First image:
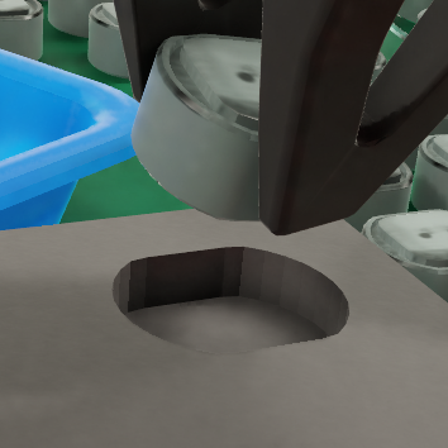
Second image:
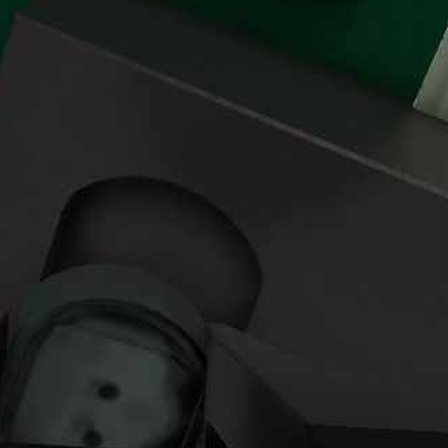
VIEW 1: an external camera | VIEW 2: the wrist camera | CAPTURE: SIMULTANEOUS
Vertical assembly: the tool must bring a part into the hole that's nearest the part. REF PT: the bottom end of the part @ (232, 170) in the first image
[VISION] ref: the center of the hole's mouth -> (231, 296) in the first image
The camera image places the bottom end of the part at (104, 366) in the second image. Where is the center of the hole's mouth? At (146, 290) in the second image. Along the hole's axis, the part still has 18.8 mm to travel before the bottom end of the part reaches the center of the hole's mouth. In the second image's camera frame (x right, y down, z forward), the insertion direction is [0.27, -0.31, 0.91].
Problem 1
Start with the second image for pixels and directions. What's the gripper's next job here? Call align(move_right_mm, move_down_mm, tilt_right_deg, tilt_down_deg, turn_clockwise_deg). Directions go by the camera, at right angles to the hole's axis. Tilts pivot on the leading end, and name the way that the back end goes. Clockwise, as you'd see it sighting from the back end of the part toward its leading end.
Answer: align(0.2, -2.0, -15, 4, 0)
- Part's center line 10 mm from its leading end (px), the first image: (257, 105)
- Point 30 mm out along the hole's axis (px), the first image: (252, 85)
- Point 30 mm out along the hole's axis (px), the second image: (77, 395)
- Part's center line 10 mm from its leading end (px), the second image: (101, 401)
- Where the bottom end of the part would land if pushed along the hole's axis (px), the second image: (144, 303)
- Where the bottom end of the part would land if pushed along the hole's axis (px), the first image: (219, 299)
